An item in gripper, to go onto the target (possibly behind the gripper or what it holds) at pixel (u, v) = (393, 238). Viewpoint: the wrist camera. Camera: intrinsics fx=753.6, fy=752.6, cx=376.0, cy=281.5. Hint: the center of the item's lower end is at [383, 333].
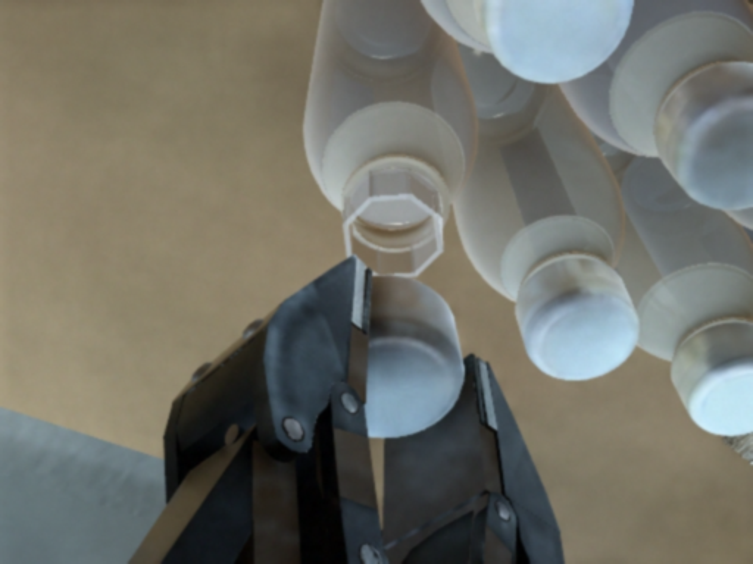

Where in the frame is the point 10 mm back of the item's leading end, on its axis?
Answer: [386, 362]

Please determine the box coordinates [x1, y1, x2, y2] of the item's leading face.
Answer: [311, 273, 455, 387]

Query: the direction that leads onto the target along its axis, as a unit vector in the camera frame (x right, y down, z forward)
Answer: [-0.01, -0.58, 0.82]

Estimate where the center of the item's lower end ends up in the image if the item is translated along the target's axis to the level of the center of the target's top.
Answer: [381, 256]

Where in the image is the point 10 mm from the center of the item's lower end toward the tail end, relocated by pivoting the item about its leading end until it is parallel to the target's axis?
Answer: [384, 363]

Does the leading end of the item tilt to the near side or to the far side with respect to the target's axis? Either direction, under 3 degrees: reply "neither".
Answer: neither

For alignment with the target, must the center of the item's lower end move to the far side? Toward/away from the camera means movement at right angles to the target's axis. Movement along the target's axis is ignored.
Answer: No

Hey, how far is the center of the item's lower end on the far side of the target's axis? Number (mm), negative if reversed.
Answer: 5.4

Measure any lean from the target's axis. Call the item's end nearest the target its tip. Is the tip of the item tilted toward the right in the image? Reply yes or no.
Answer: no

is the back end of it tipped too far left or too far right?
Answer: right

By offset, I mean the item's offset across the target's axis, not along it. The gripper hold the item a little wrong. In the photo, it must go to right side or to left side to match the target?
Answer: Right side

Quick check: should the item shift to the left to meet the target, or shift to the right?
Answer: It should shift to the right.
